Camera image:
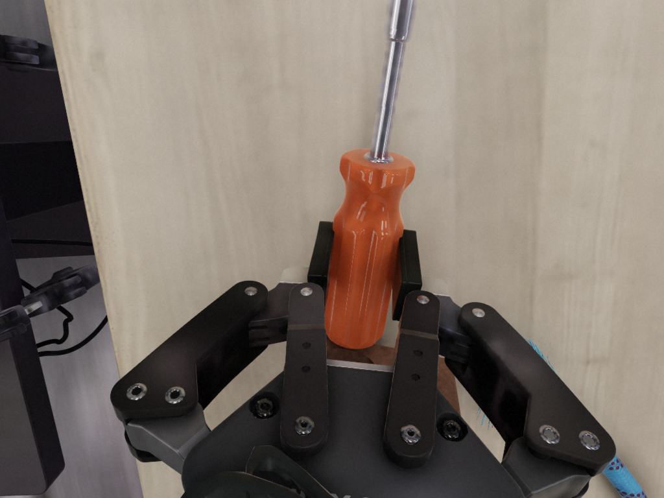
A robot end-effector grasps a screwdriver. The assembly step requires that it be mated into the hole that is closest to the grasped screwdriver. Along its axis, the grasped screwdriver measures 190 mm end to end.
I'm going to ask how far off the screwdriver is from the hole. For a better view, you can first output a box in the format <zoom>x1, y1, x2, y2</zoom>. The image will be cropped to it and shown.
<zoom>160, 98, 560, 498</zoom>
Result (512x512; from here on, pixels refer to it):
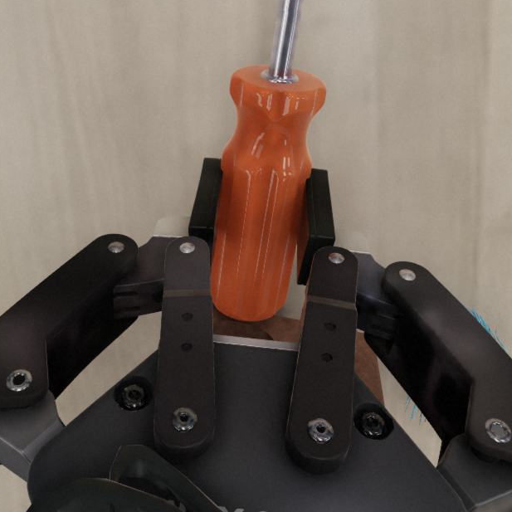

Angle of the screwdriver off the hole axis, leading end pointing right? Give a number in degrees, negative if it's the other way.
7

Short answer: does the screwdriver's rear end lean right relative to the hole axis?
No

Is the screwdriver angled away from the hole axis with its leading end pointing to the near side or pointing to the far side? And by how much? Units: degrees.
Near side, 6°

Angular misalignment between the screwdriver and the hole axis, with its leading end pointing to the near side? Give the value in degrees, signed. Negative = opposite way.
6

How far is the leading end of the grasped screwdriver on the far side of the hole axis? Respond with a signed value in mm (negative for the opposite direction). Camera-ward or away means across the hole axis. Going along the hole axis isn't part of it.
23.1

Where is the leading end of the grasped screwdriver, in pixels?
(244, 302)

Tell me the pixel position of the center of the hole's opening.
(237, 359)

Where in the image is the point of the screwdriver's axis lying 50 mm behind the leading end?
(263, 181)

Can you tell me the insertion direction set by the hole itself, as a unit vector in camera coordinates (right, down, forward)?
[-0.19, 0.80, 0.58]

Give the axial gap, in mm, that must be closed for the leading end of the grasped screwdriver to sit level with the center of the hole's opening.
3.9 mm

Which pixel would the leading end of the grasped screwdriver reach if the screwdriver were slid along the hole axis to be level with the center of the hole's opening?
(242, 309)

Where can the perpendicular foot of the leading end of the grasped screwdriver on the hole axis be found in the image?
(239, 351)
